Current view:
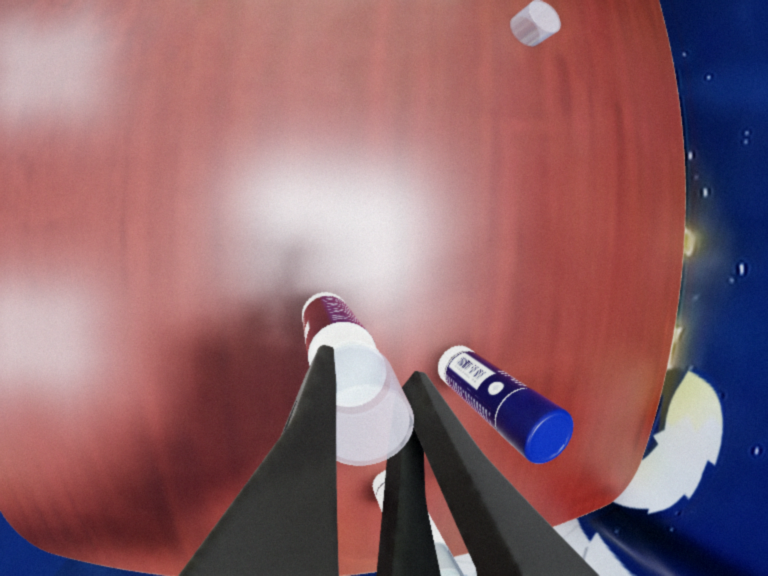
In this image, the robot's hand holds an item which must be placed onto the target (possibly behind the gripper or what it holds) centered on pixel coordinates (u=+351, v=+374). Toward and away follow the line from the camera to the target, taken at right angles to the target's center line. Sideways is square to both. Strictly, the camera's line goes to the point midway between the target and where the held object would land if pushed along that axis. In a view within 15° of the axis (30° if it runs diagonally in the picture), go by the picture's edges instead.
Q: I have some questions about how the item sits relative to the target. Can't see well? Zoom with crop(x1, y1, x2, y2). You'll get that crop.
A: crop(290, 310, 430, 450)
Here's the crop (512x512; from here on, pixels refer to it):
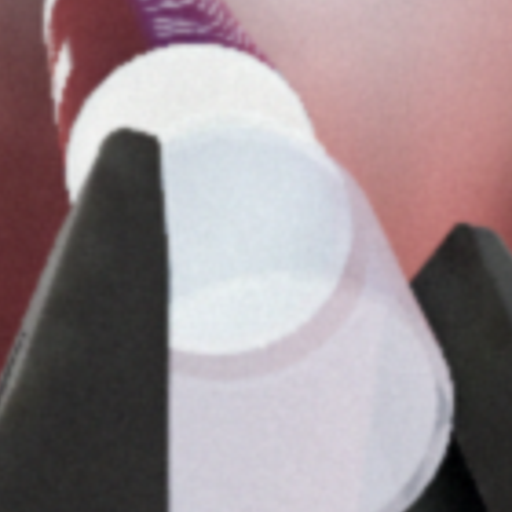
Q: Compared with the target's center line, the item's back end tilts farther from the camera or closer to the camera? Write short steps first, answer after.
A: If it were straight, the item would be seen about 24° from end-on
It's seen about 29° from end-on
Its back end leans 29 - 24 = 5° farther from the camera, so its leading end points closer to the camera
Final answer: Farther
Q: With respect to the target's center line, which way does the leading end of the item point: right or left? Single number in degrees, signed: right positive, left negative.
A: 5
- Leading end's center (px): [232, 265]
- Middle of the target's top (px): [224, 237]
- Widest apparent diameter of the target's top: 264 px
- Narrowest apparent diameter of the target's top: 241 px
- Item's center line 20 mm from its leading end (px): [265, 397]
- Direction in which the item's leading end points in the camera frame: [-0.19, -0.25, 0.95]
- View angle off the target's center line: 23°
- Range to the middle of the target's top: 11.8 cm
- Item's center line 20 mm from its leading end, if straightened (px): [279, 371]
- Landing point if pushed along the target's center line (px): [227, 255]
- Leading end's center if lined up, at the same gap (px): [228, 247]
